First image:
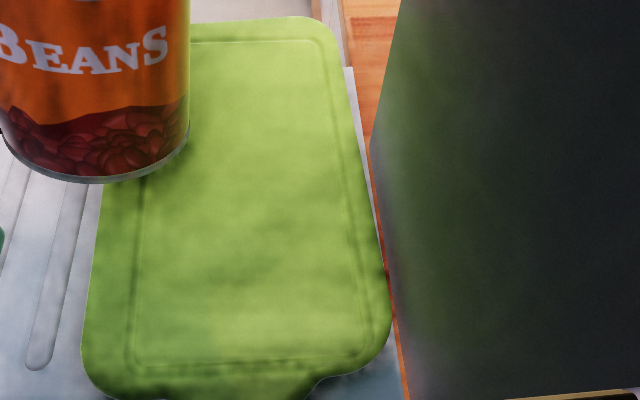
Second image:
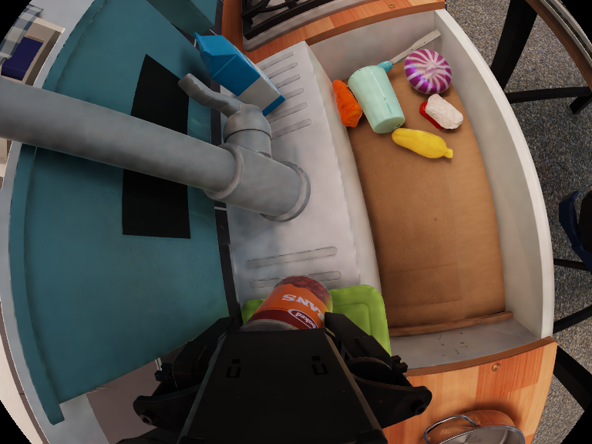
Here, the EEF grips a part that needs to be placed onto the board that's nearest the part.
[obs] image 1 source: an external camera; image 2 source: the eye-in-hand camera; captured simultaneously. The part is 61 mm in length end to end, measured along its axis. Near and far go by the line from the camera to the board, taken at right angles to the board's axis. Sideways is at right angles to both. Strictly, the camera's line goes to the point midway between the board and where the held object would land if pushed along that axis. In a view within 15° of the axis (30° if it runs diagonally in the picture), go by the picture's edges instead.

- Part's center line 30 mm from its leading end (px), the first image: (83, 15)

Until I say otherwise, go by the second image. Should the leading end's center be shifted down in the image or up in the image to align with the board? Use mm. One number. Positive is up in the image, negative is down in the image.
-23.6

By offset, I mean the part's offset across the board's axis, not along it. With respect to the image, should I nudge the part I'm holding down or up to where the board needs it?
down
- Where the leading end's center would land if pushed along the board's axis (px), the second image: (307, 300)
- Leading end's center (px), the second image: (301, 304)
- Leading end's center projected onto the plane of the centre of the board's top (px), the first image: (118, 145)
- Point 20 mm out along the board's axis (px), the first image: (224, 122)
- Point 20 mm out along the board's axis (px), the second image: (290, 353)

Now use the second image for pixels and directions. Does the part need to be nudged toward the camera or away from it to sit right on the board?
Away from it
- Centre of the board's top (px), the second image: (302, 342)
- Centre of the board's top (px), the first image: (236, 167)
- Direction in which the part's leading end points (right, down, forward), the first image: [-0.25, 0.62, 0.75]
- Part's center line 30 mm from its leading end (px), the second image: (290, 326)
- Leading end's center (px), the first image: (103, 121)

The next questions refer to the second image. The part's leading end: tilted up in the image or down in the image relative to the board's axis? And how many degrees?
Up, 17 deg
